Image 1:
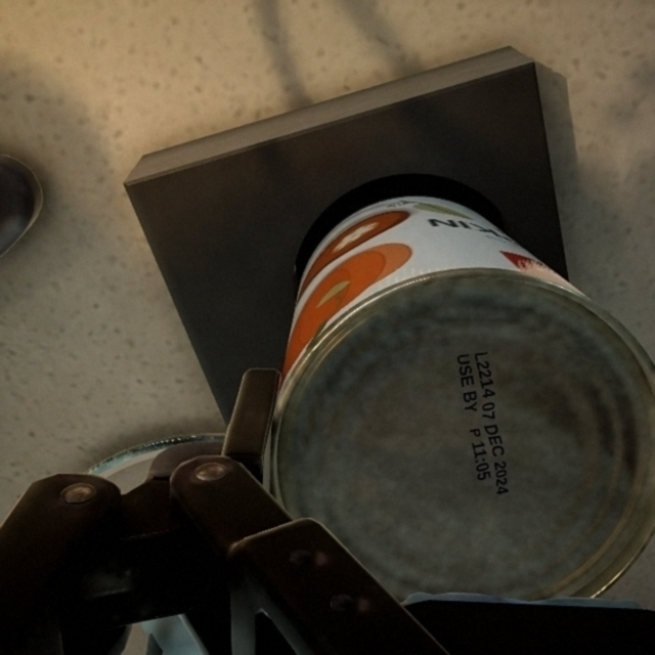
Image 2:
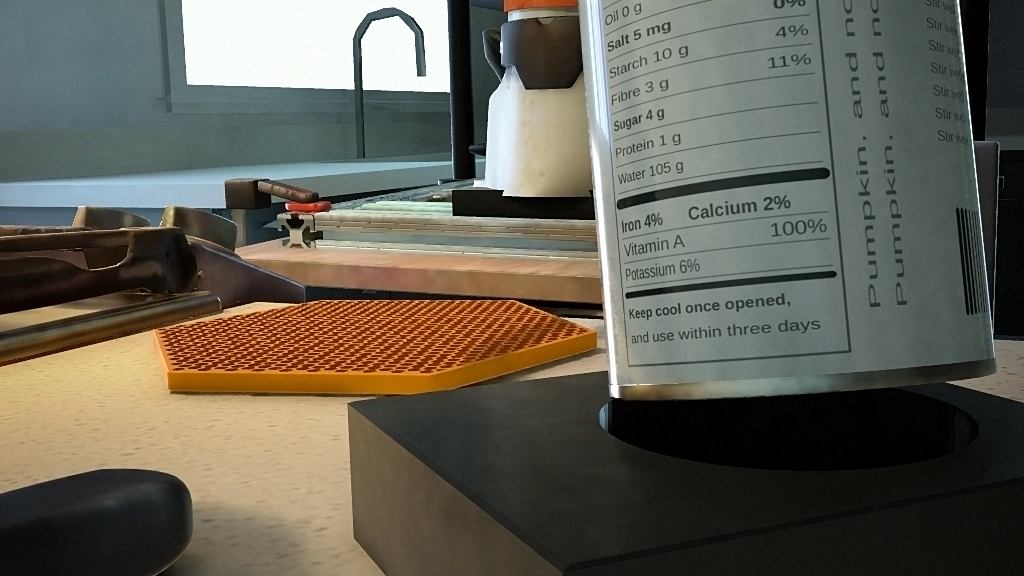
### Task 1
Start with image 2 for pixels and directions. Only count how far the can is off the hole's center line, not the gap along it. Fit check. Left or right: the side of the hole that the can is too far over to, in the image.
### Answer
Right

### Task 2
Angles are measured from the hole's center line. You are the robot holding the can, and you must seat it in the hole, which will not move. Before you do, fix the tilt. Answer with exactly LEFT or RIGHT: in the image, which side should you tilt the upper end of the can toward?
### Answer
RIGHT

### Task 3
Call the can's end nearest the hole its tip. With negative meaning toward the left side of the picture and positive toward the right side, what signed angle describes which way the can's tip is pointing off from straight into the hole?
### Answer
+5°

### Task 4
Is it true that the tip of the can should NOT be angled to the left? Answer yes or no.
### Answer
no

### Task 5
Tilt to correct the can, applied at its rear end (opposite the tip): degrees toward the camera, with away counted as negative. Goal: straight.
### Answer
10°

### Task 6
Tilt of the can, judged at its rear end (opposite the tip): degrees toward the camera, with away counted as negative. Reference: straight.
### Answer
-10°

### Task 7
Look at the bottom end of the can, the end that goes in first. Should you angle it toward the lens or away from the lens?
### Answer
away

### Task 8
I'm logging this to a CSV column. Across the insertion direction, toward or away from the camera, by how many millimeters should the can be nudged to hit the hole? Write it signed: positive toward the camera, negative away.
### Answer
-4.9

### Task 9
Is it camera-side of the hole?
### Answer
Yes.

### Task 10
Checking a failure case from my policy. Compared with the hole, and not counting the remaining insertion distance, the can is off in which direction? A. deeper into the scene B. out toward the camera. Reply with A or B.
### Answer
B
